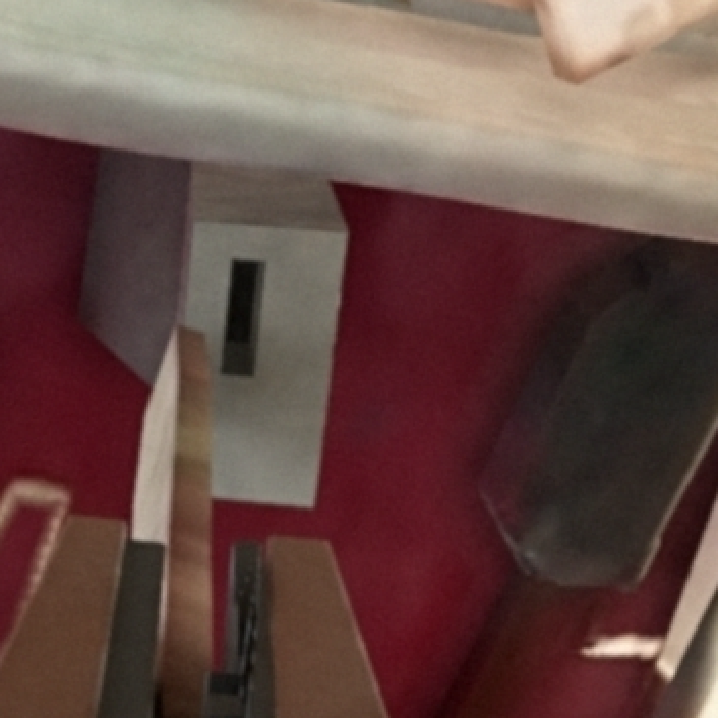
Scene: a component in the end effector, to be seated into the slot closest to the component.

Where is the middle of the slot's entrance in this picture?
(242, 318)

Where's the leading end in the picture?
(174, 373)

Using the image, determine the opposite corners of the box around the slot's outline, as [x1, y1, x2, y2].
[219, 258, 266, 377]

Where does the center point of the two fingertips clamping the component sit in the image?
(182, 699)

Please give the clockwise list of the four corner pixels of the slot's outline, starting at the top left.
(231, 258), (266, 261), (254, 377), (219, 374)

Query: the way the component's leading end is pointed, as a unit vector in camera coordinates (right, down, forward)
[0.15, -0.26, 0.95]

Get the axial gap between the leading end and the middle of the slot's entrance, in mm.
6.7

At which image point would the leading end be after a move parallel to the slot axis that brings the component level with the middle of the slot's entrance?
(175, 357)

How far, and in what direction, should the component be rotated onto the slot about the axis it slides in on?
13 degrees counterclockwise

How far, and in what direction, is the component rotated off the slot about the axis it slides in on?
13 degrees clockwise

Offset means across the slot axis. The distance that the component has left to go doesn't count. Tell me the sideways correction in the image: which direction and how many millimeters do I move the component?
Right, 8.7 mm

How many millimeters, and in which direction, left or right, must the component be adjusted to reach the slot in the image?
8.7 mm, right

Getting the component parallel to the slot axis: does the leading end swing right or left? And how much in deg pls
0 degrees

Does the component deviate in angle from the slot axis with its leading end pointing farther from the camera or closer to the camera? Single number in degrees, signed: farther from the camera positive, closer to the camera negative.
1

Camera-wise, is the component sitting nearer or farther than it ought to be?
farther

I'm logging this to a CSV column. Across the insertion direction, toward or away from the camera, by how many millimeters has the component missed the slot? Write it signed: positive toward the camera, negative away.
-4.8
